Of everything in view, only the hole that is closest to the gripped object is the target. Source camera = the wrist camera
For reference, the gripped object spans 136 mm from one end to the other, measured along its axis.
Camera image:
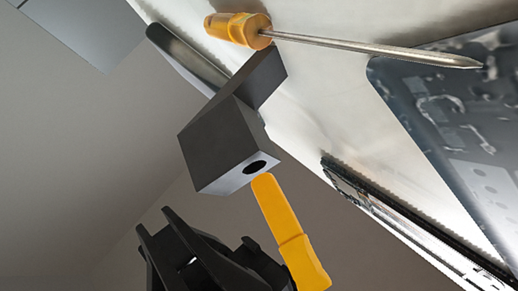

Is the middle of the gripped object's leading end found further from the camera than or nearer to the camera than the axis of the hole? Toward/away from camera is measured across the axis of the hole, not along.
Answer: nearer
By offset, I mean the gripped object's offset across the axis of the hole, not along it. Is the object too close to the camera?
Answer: Yes.
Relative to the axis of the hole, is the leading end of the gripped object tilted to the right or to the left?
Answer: left
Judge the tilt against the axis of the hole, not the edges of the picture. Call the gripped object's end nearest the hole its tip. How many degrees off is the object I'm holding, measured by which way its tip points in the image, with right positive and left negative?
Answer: -2°
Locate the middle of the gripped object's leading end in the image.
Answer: (260, 176)
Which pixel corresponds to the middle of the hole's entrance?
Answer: (254, 167)
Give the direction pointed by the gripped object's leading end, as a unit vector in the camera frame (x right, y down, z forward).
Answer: [-0.44, -0.80, 0.40]
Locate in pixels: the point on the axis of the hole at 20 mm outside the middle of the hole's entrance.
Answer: (271, 204)
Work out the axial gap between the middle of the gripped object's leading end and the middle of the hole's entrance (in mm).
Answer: 7 mm
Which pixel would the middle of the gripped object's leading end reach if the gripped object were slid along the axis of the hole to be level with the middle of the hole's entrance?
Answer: (253, 163)
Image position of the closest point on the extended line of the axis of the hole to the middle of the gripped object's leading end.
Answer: (260, 180)
